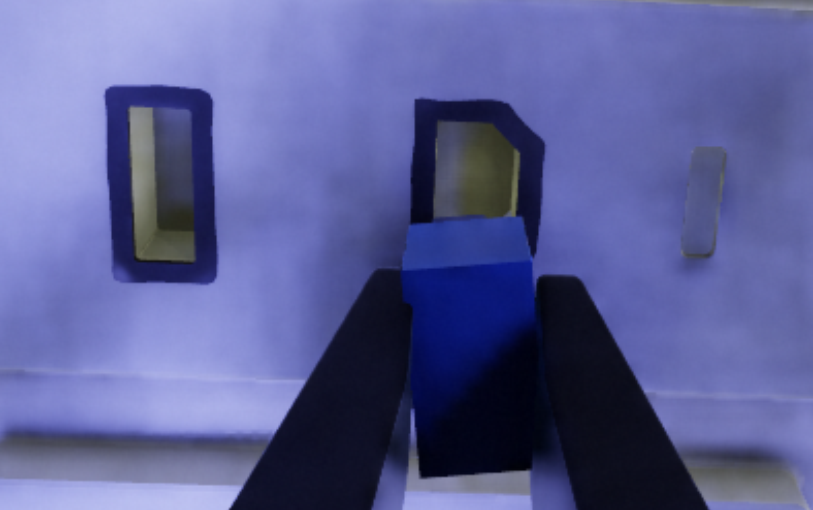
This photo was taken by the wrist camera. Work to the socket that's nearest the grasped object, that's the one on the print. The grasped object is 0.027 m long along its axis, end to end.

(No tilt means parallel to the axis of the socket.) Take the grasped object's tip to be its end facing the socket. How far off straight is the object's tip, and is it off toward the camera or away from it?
5°, away from the camera

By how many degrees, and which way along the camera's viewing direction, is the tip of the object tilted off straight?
5° away from the camera

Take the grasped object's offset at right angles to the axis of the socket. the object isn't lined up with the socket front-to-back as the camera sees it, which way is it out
back, away from the camera

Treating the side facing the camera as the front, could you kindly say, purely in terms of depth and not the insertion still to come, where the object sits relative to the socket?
Behind it

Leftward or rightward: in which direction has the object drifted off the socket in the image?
Leftward
